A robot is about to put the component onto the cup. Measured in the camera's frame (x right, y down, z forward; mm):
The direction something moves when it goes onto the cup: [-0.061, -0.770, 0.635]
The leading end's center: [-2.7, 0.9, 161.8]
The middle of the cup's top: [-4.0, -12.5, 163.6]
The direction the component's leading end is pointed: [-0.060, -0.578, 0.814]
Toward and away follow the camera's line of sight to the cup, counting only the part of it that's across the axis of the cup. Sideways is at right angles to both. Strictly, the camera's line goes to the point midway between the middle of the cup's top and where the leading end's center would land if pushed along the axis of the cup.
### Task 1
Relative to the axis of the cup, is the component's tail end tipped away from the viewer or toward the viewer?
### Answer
toward
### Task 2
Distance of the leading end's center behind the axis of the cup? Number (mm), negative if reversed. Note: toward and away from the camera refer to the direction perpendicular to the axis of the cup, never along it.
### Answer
+7
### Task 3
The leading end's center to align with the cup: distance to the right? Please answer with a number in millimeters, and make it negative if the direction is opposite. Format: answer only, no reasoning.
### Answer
0
